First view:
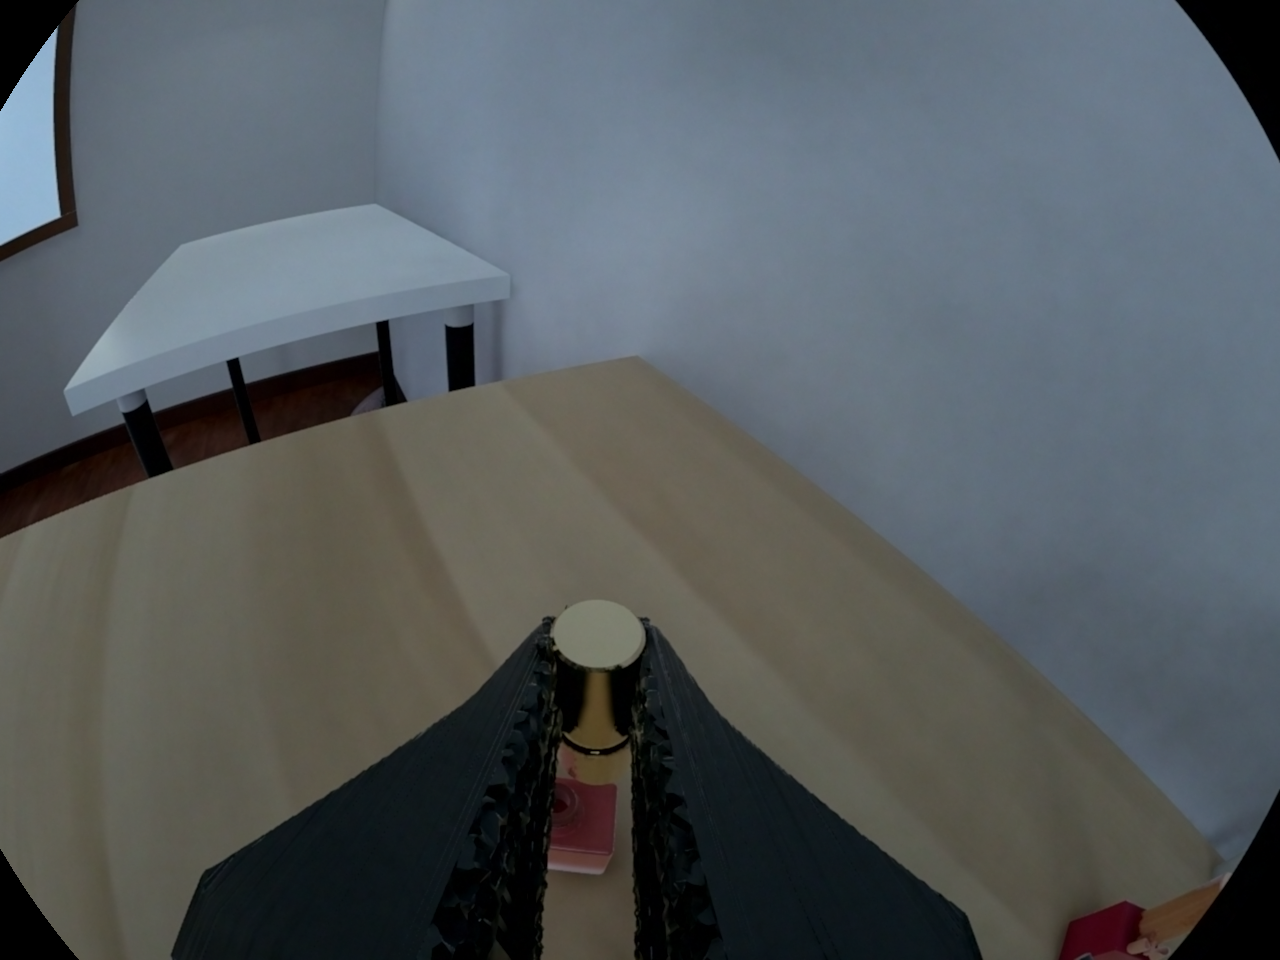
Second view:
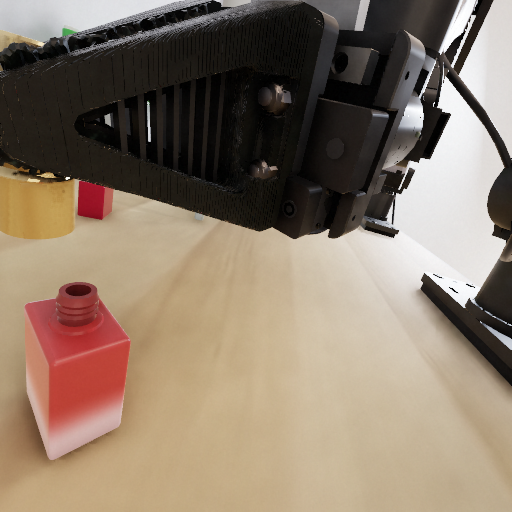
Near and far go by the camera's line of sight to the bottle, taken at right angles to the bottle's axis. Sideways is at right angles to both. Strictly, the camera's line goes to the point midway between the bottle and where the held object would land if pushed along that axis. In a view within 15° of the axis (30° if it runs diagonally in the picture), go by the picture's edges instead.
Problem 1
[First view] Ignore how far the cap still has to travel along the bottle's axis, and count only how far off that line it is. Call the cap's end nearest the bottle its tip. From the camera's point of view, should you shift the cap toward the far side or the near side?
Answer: The near side

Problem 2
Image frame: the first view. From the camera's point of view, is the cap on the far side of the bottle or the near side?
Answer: The far side

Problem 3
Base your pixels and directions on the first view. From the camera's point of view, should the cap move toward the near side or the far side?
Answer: Toward the near side.

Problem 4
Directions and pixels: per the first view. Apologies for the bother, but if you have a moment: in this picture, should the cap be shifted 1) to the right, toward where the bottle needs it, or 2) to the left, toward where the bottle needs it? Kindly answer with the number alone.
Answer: 2

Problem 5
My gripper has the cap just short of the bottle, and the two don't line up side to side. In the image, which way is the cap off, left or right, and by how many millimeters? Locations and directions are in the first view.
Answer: Right, 8.6 mm

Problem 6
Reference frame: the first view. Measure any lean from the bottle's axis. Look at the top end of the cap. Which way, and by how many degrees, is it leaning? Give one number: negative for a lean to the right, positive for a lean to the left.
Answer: +4°

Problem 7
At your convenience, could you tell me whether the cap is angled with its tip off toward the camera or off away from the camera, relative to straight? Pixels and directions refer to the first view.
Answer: Toward
